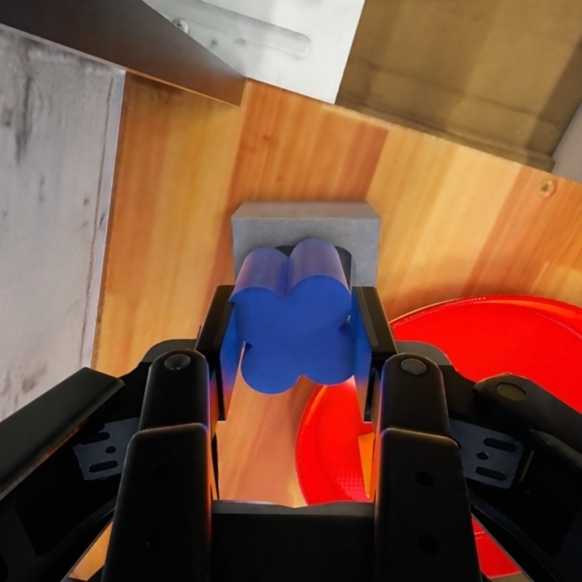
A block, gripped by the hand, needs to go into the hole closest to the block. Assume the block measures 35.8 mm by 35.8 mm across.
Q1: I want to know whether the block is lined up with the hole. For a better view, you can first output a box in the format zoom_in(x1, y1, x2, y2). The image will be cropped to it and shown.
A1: zoom_in(180, 180, 370, 370)
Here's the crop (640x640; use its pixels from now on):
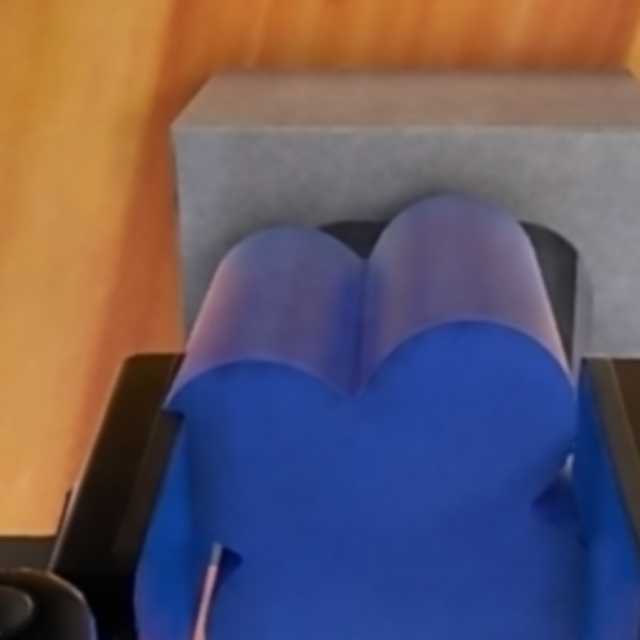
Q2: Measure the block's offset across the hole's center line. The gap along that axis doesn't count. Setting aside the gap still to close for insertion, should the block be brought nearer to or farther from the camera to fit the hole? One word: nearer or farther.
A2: farther
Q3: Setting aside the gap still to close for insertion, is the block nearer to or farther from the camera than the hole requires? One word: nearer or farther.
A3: nearer
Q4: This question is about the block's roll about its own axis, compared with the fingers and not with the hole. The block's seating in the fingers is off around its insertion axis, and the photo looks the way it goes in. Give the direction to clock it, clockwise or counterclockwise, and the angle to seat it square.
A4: clockwise, 11°
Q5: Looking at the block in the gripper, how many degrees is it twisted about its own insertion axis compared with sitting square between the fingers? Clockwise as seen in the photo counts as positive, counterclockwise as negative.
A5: -11°
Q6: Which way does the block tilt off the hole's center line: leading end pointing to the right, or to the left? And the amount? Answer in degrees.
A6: left, 1°
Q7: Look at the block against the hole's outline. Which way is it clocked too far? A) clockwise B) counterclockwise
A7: B
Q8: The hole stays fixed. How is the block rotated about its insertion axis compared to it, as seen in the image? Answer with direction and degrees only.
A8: counterclockwise 11 degrees
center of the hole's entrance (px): (430, 374)
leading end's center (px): (388, 363)
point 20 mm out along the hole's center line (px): (430, 447)
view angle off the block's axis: 22°
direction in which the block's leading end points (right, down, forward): [0.02, -0.38, 0.92]
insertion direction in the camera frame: [0.03, -0.37, 0.93]
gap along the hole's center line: 4.6 mm
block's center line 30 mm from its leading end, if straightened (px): (380, 484)
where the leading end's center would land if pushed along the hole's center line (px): (389, 349)
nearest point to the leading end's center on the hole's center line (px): (430, 389)
